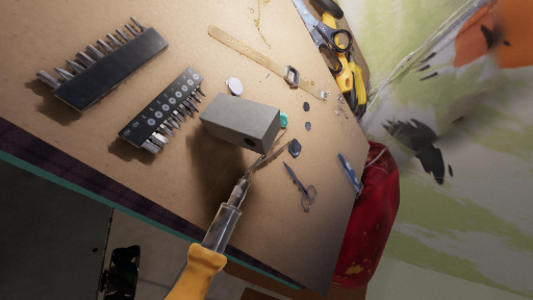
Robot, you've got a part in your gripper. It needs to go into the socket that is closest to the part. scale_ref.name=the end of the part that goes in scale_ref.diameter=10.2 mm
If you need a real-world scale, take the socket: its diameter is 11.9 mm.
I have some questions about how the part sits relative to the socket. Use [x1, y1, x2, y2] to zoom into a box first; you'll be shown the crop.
[190, 110, 300, 220]
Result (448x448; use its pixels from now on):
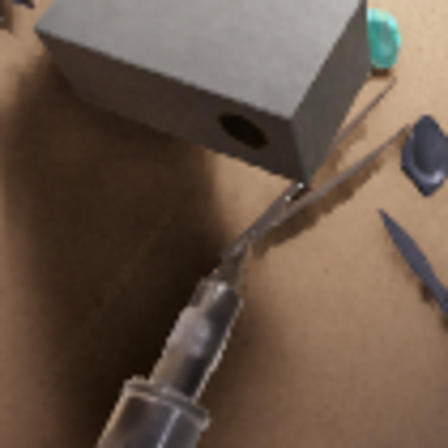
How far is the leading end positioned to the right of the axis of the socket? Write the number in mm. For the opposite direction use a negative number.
12.9
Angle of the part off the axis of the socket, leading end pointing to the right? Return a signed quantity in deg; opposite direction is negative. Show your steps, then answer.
Leading end at (248, 235)
30 mm back along its center line: (188, 358)
If it were straight, that would be at (179, 356)
The difference has a component of 8.4 px to the right
At about 4.84 px/mm, that's 8.4 / 4.84 = 1.7 mm
Its back end leans asin(1.7 / 30) = 3° that way, so its leading end points to the left
Answer: -3
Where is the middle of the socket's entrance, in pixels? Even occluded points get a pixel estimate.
(242, 131)
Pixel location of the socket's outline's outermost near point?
(247, 120)
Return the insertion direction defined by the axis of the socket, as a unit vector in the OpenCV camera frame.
[0.44, -0.79, 0.41]
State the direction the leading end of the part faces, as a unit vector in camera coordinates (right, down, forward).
[0.37, -0.79, 0.50]
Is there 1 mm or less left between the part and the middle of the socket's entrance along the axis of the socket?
no
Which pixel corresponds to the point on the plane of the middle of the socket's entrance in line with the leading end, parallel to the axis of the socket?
(279, 183)
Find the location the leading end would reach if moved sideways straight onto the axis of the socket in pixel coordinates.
(208, 186)
